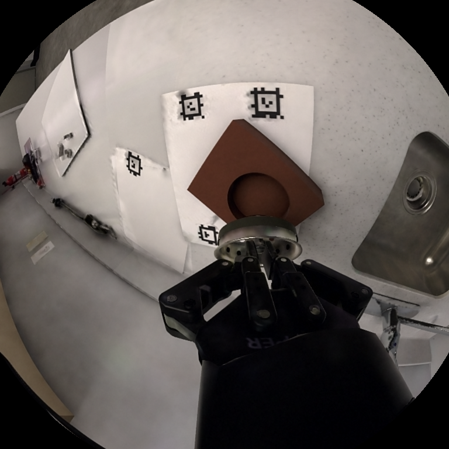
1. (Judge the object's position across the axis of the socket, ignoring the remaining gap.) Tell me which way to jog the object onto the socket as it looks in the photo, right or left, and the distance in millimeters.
Left, 10 millimeters
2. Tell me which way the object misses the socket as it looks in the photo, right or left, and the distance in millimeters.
Right, 10 millimeters
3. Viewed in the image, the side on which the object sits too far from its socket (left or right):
Right
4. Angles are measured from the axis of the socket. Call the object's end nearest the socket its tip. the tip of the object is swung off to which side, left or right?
left
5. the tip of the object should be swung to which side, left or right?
right
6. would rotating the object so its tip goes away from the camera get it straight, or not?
yes
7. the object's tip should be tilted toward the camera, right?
no
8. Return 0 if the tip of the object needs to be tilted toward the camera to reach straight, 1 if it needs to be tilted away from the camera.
1
